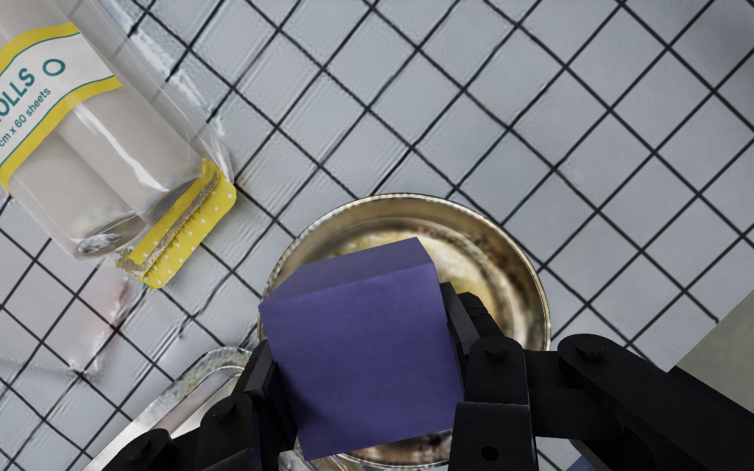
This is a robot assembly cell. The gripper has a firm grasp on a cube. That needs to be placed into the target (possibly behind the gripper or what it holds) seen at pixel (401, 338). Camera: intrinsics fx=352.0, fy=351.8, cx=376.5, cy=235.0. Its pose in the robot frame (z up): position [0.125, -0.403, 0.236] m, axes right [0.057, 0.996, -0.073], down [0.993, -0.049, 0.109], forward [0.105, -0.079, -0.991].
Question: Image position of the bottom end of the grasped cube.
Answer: [372, 306]
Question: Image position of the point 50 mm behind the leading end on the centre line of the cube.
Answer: [367, 365]
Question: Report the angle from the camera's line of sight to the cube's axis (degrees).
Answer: 19 degrees
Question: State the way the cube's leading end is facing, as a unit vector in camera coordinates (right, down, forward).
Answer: [0.01, -0.14, 0.99]
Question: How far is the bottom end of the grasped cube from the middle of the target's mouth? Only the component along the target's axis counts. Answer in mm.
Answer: 17.5 mm
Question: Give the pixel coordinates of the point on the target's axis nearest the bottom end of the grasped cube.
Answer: [401, 354]
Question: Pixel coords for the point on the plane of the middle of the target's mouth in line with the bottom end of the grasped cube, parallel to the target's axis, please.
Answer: [375, 295]
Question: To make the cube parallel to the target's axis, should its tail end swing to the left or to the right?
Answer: left
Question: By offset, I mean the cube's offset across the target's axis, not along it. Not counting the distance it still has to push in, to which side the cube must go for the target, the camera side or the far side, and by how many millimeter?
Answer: To the far side, 19.4 mm.
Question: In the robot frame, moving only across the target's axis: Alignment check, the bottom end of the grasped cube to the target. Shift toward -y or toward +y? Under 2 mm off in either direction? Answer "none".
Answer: +y
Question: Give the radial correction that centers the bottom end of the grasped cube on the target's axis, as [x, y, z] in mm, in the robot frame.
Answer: [21.6, 11.4, 0.0]
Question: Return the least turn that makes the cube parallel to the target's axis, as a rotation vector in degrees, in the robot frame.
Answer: [3, -2, 0]
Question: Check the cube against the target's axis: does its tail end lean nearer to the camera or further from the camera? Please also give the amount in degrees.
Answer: further, 1 degree
